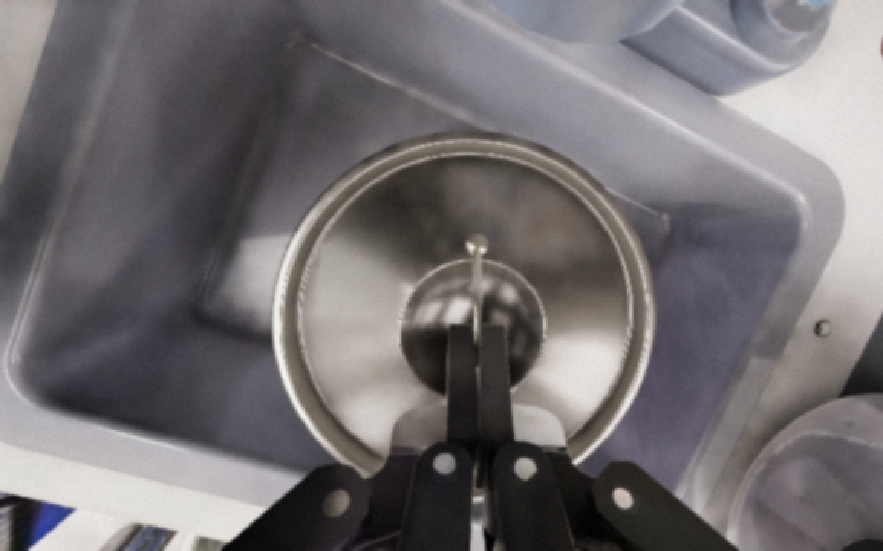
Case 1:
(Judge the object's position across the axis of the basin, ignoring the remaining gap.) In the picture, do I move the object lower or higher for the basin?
Move it higher in the picture.
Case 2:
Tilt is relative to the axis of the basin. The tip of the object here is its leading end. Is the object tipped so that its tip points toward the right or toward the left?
Its tip points toward the right.
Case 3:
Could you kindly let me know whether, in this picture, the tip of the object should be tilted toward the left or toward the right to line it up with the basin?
The tip should be tilted toward the left.
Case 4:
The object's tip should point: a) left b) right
a
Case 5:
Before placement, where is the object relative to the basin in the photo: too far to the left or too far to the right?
It's too far to the right.
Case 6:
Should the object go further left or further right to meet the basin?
left
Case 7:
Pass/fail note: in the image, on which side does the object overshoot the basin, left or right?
Right
